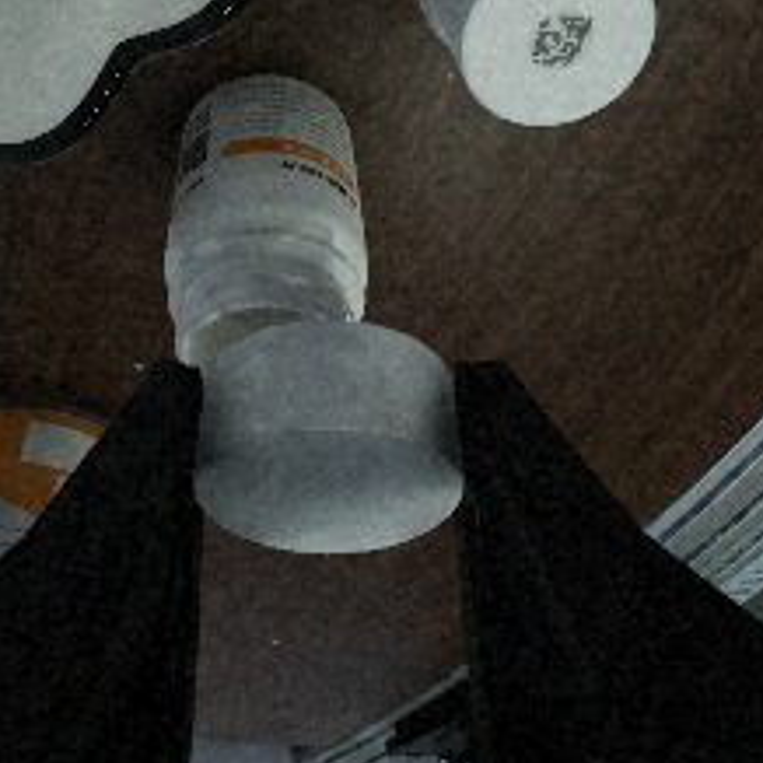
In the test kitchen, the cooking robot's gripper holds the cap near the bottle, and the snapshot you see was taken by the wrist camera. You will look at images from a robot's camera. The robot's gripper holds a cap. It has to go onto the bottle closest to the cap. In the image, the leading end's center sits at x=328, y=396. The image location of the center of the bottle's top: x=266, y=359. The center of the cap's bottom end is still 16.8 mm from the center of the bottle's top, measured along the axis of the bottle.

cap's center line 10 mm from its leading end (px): x=328, y=465
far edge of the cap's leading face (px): x=328, y=459
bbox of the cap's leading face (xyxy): [204, 318, 452, 459]
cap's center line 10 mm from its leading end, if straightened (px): x=333, y=464
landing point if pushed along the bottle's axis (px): x=321, y=298

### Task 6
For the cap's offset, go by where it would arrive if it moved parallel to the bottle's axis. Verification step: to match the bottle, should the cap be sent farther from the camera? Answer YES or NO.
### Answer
YES
